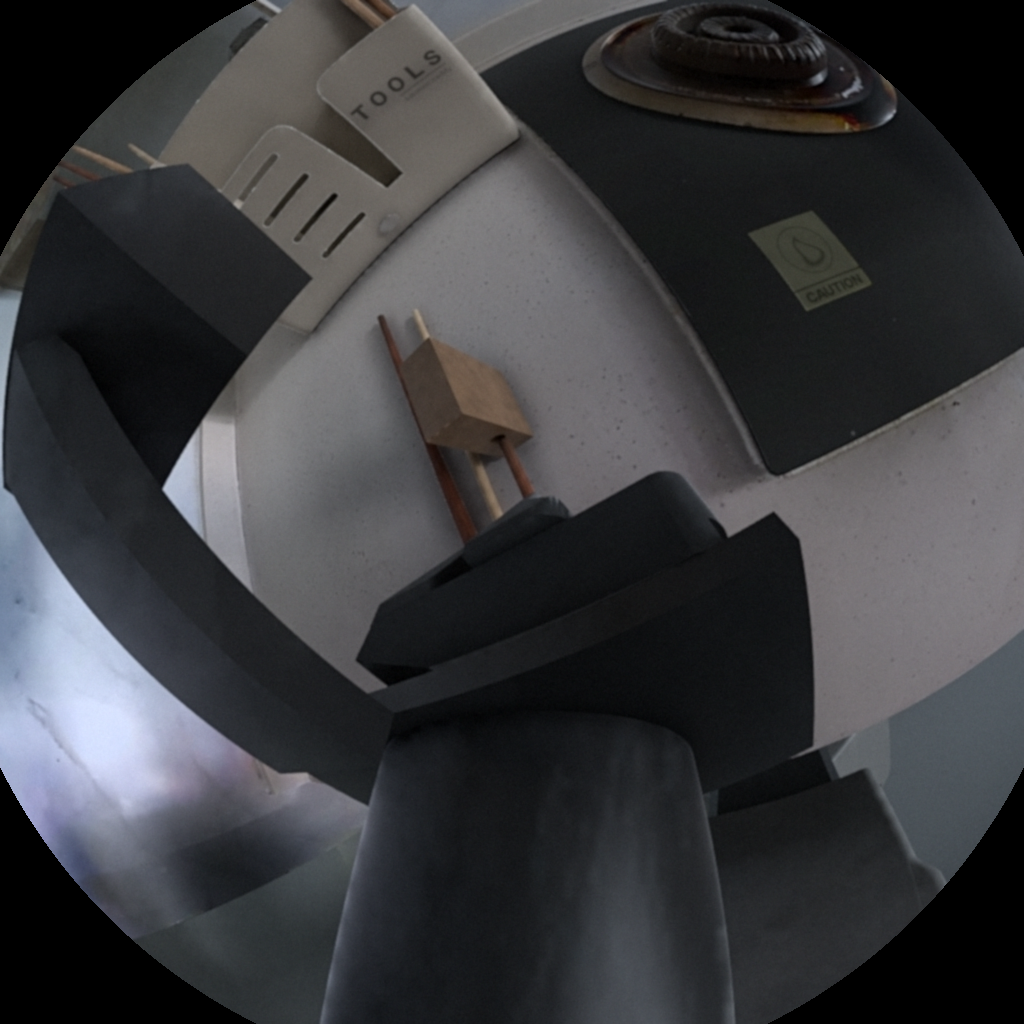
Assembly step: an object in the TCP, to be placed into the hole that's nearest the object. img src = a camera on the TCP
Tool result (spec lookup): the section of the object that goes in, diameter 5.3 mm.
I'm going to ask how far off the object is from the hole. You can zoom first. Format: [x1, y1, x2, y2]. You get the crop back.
[470, 410, 570, 510]
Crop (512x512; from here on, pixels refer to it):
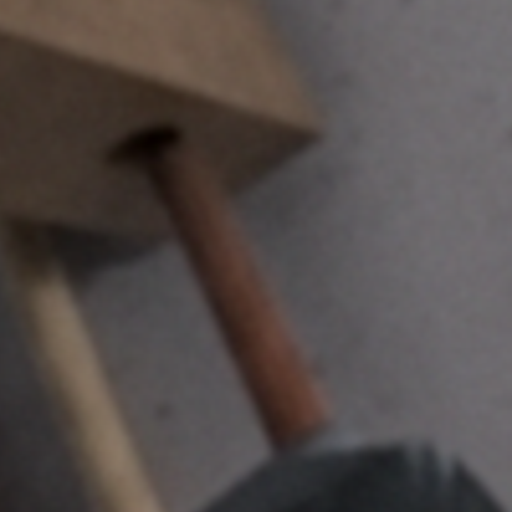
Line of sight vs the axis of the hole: 65 deg
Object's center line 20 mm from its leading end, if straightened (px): [271, 375]
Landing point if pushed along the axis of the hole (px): [166, 148]
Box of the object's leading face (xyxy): [142, 139, 198, 173]
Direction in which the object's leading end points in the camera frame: [-0.40, -0.89, 0.24]
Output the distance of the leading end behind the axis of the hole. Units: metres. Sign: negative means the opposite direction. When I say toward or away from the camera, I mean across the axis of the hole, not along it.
0.0016
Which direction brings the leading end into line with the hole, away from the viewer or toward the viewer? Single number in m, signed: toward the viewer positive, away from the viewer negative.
0.0016
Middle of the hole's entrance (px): [141, 150]
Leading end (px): [170, 156]
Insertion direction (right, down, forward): [-0.39, -0.89, 0.25]
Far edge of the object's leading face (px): [175, 167]
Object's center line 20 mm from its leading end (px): [273, 375]
